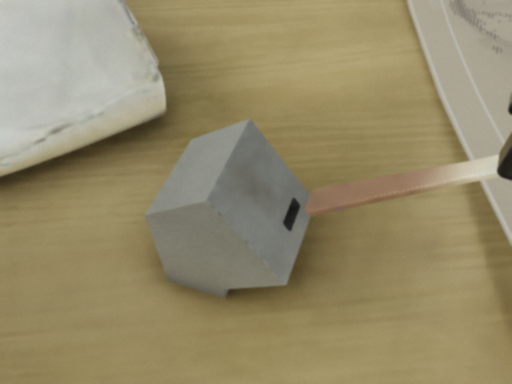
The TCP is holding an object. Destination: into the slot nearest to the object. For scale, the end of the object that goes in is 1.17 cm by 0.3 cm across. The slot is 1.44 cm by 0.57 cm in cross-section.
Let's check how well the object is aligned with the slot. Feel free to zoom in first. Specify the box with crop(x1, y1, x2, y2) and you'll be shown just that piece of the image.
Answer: crop(200, 110, 390, 300)
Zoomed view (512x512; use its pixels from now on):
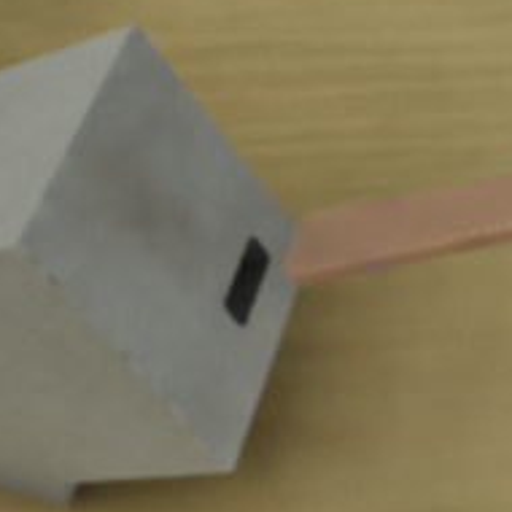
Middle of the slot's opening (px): x=247, y=280
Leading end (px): x=293, y=251
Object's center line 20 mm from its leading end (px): x=420, y=226
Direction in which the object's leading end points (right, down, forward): [-0.75, 0.18, 0.64]
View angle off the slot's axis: 54°
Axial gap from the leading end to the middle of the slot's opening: 14.7 mm
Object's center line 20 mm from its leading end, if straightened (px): x=420, y=226
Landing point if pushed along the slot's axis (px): x=210, y=267

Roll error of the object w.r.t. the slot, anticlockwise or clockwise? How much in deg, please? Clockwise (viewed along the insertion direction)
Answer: 2° anticlockwise

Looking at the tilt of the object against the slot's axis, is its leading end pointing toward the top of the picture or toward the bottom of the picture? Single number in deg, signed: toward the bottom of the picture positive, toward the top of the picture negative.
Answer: 0

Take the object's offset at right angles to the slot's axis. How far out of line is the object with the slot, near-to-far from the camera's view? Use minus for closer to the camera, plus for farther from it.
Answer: -8.5 mm
